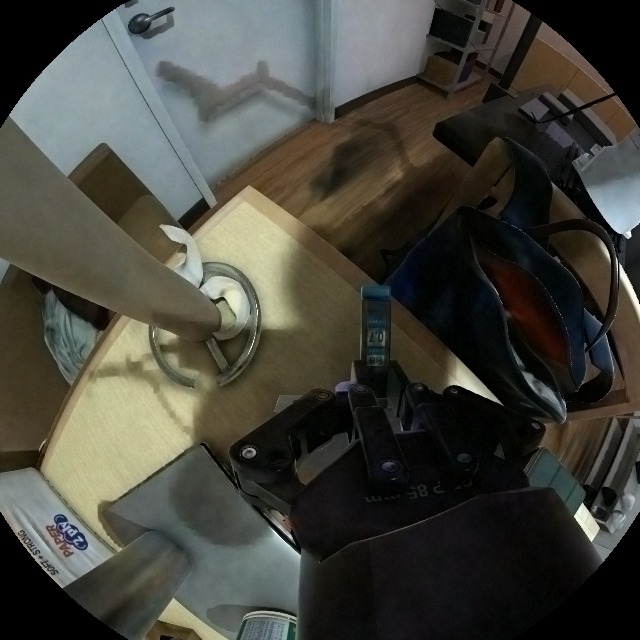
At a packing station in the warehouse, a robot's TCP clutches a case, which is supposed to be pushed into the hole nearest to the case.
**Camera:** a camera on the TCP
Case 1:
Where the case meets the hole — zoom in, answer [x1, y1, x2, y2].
[300, 280, 470, 450]
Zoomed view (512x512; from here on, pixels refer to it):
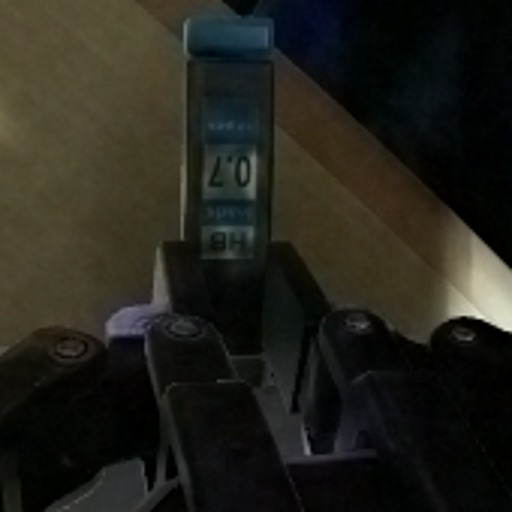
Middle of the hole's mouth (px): (221, 374)
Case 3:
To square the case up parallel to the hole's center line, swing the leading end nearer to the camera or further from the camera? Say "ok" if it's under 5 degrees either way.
Further
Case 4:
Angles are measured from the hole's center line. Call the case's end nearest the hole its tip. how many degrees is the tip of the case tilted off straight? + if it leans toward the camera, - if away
+11°
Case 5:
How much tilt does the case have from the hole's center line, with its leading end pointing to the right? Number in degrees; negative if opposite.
2
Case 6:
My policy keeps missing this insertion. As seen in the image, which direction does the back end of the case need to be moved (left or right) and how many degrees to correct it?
Right, 2 degrees
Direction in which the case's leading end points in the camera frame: [-0.01, 1.00, 0.01]
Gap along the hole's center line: 0.006 m
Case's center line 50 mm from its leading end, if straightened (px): (234, 134)
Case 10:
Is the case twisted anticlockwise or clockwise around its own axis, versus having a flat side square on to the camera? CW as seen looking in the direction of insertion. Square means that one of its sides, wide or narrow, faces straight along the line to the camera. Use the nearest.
Anticlockwise
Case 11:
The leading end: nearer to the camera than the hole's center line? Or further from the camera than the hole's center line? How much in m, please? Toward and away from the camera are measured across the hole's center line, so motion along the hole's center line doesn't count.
Nearer, 0.001 m
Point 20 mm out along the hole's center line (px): (228, 295)
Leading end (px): (220, 351)
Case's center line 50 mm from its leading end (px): (228, 128)
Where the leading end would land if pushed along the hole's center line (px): (218, 375)
